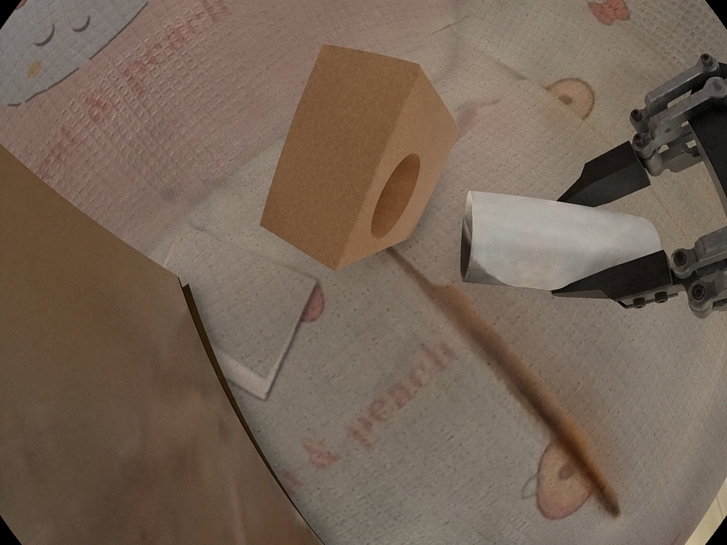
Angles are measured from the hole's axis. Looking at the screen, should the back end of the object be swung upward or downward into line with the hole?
downward

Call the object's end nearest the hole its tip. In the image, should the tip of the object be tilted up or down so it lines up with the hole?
up

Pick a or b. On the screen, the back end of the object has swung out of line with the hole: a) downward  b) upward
b

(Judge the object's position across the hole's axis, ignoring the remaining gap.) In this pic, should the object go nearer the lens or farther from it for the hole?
Nearer

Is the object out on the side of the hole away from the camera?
Yes

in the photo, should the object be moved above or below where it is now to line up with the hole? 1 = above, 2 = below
1

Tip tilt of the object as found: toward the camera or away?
As found, the tip is tilted 10° toward the camera.
